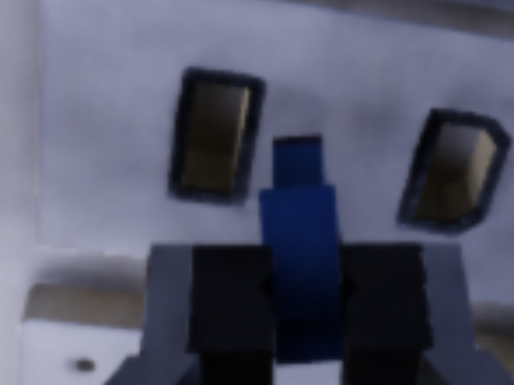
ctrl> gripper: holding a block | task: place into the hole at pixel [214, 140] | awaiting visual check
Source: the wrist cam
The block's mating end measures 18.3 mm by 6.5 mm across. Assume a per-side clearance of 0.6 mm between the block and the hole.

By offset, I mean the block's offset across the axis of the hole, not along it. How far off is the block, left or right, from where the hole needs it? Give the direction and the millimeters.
12.9 mm right

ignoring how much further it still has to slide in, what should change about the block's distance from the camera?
make it farther

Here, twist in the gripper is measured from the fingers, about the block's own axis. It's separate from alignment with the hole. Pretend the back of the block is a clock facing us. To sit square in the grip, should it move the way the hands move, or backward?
It should move the way the hands move, 7°.

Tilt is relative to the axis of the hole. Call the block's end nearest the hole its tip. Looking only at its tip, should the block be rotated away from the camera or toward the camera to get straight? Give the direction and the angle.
Away from the camera, 9°

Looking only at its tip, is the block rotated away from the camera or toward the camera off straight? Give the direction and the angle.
Toward the camera, 9°

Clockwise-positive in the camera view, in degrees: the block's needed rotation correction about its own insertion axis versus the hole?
16°
